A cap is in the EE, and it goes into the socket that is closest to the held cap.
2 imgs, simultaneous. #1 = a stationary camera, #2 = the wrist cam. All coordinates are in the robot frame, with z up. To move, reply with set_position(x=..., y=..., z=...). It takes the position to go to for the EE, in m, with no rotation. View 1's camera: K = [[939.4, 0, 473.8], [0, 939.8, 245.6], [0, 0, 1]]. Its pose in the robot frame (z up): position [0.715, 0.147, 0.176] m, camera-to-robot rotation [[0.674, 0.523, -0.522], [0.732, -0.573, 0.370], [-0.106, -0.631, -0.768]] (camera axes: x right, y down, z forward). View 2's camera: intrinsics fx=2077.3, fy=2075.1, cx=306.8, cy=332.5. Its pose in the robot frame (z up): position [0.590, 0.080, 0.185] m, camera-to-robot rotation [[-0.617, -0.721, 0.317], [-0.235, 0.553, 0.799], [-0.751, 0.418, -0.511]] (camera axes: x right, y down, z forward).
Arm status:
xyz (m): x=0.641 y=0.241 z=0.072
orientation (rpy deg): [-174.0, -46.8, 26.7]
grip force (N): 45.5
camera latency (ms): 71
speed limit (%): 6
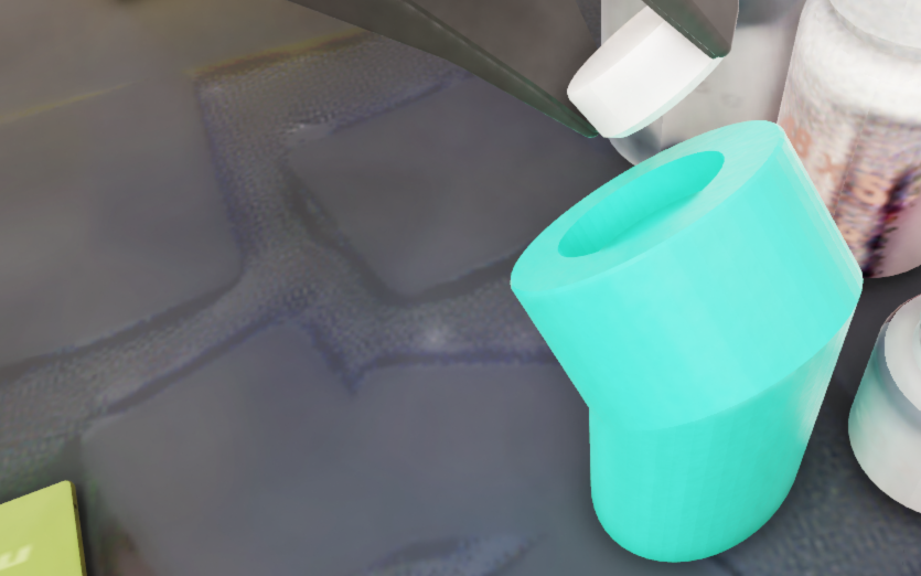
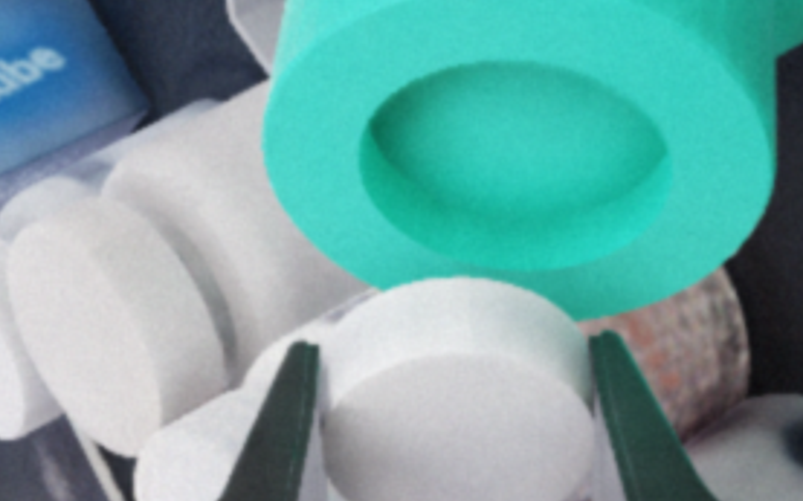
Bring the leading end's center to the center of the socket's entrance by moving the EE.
set_position(x=0.649, y=0.224, z=0.064)
